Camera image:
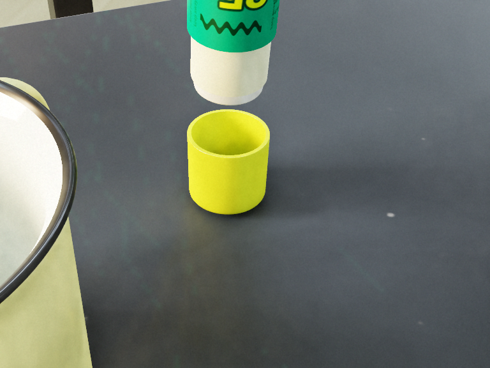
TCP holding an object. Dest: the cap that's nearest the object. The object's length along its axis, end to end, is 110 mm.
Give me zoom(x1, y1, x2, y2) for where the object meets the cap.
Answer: zoom(110, 0, 380, 270)
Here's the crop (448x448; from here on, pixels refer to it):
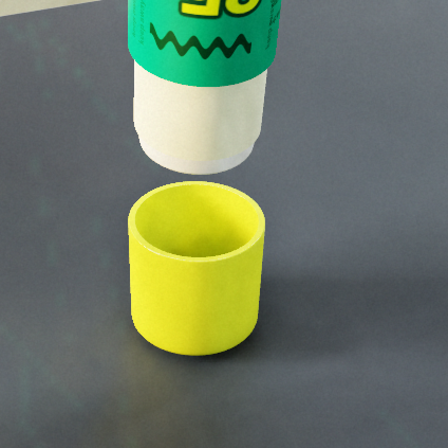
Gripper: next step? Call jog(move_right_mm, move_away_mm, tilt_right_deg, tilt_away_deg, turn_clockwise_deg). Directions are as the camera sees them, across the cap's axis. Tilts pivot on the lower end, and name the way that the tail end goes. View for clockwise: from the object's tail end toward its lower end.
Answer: jog(0.4, -3.8, -2, 5, 0)
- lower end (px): (196, 140)
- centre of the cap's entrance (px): (196, 219)
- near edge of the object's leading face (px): (195, 176)
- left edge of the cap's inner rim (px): (134, 218)
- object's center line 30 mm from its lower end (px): (203, 16)
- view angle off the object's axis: 53°
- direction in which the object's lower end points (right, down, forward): [-0.06, 0.70, 0.71]
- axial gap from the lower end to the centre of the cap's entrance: 0.018 m
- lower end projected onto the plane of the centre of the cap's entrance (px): (195, 209)
